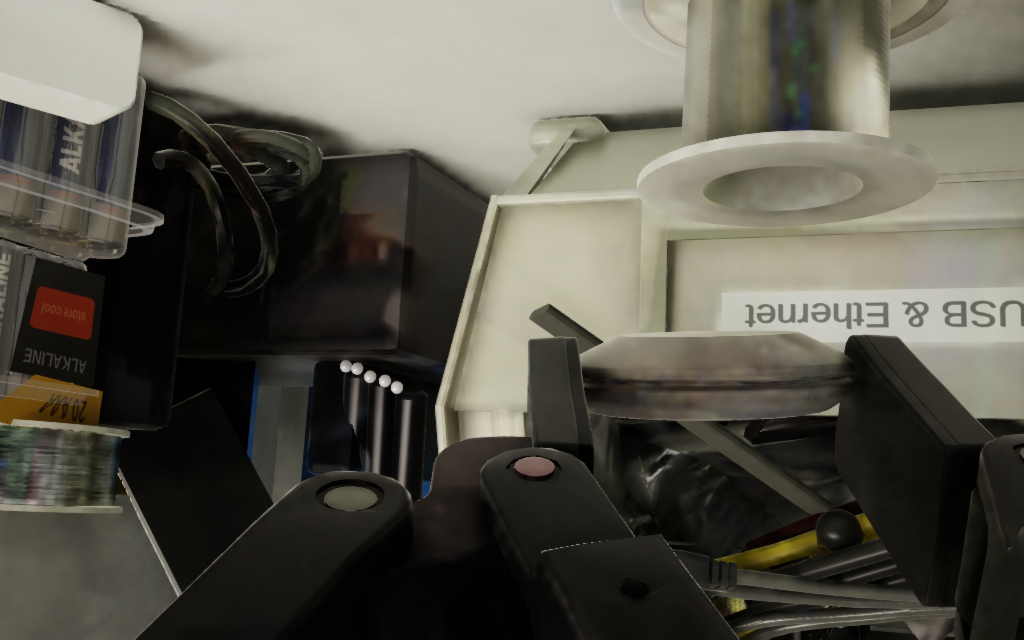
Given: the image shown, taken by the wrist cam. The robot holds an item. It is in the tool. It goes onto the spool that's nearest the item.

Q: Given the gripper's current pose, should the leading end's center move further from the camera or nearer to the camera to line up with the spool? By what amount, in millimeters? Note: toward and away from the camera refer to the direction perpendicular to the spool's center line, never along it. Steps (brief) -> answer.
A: Leading end at [706, 333], spool at [780, 190]
Gap along the axis ≈ 21.5 mm
Pushed straight on, it lands at [710, 195]
Its miss has a component of 4.2 px further from the camera
Scale that way ≈ 1.89 px/mm
Offset = 4.2 / 1.89 = 2.2 mm
Final answer: 2.2 mm nearer
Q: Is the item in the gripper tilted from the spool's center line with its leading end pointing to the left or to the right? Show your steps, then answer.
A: Leading end at [706, 333]
10 mm back along its center line: [708, 400]
If it were straight, that would be at [705, 400]
The difference has a component of 2.8 px to the right
At about 6.8 px/mm, that's 2.8 / 6.8 = 0.4 mm
Its tail end leans asin(0.4 / 10) = 2° that way, so its leading end points to the left
Final answer: Left
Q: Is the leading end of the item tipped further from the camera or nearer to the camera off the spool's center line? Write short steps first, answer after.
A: Leading end at [706, 333]
10 mm back along its center line: [708, 400]
If it were straight, that would be at [705, 400]
The difference has a component of 1.5 px further from the camera
At about 0.75 px/mm, that's 1.5 / 0.75 = 2.0 mm
Its tail end leans asin(2.0 / 10) = 12° that way, so its leading end points nearer to the camera
Final answer: Nearer
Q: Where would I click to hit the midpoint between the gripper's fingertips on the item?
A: [709, 395]
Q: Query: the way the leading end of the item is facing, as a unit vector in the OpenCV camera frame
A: [-0.02, -1.00, -0.02]
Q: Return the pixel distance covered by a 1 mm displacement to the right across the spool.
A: 6.9
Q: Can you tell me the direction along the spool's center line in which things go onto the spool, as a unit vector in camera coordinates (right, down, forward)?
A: [0.05, -0.98, 0.17]
